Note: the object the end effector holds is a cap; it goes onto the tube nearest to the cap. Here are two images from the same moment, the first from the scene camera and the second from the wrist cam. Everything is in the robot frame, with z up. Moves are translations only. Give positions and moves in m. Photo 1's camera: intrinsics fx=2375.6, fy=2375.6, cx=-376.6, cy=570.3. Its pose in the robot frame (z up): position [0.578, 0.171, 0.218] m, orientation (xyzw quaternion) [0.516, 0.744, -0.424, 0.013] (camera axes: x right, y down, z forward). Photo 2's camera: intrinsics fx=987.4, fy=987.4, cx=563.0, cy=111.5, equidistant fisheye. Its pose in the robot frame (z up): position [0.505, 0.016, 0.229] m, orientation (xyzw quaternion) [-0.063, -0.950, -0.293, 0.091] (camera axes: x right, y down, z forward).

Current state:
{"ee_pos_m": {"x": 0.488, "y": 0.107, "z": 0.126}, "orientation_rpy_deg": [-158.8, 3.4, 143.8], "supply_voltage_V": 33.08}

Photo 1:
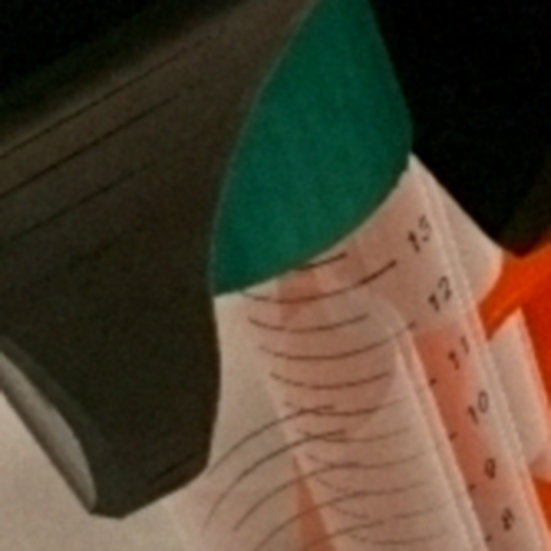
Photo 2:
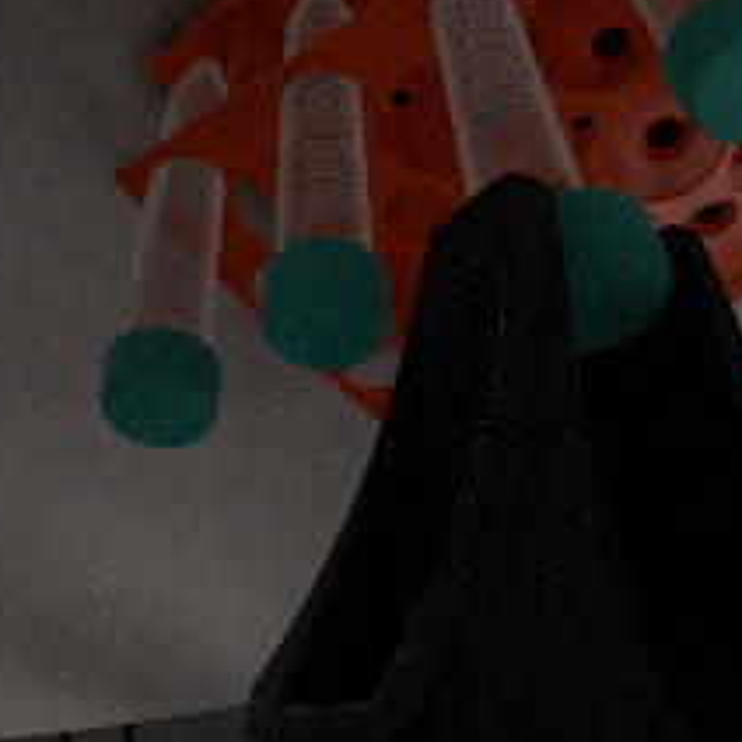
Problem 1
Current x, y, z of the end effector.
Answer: {"x": 0.488, "y": 0.107, "z": 0.126}
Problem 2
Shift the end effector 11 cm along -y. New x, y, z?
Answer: {"x": 0.488, "y": -0.003, "z": 0.126}
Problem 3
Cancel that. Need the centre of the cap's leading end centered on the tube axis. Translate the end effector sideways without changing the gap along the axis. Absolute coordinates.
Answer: {"x": 0.493, "y": 0.108, "z": 0.126}
